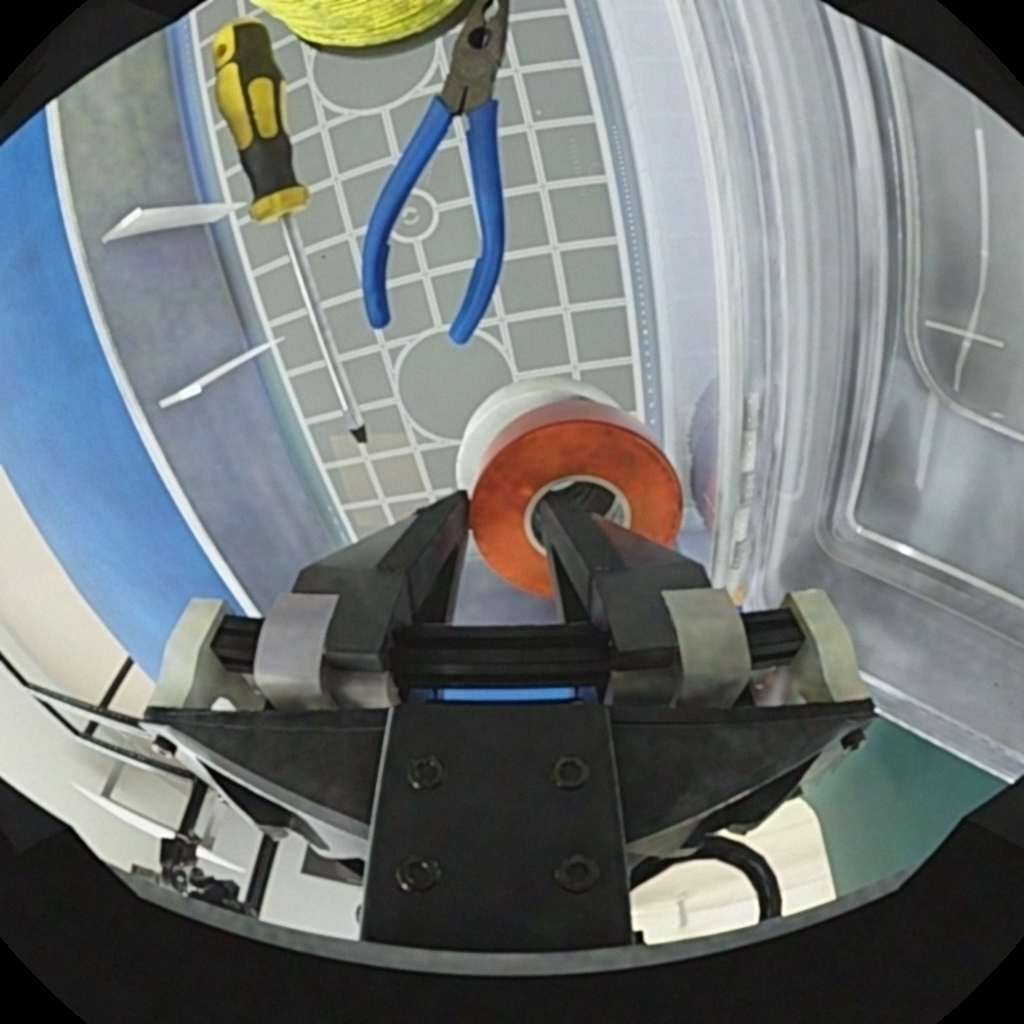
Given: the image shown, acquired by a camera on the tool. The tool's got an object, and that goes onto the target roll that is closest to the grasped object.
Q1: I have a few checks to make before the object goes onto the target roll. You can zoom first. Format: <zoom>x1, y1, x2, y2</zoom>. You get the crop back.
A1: <zoom>350, 260, 820, 730</zoom>
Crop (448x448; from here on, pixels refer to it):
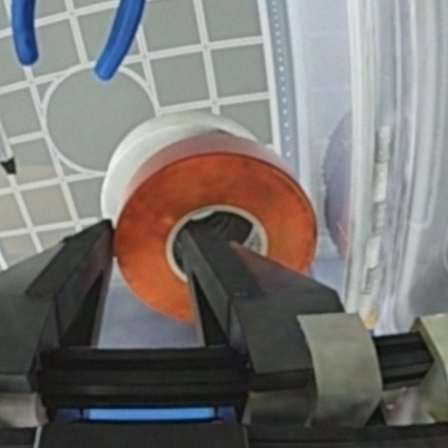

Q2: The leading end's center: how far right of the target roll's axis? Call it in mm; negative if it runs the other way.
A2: 8.6

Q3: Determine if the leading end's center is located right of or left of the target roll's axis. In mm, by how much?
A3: 8.6 mm right

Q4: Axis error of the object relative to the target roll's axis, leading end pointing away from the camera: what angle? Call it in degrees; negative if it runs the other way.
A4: 1

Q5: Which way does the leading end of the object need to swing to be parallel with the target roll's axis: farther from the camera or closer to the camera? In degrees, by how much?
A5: 1 deg closer

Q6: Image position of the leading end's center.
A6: (213, 222)

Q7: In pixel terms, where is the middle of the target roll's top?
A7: (190, 209)

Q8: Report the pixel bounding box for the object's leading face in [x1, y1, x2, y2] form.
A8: [119, 132, 305, 294]

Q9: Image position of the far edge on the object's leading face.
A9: (217, 294)

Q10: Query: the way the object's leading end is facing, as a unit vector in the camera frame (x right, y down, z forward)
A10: [0.04, -0.56, 0.83]

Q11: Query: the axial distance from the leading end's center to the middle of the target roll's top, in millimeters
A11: 11.3

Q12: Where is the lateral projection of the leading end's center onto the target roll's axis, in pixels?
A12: (191, 224)

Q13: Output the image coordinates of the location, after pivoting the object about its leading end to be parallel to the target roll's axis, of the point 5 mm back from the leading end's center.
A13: (214, 229)

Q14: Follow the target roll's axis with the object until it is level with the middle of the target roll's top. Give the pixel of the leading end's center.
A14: (211, 207)
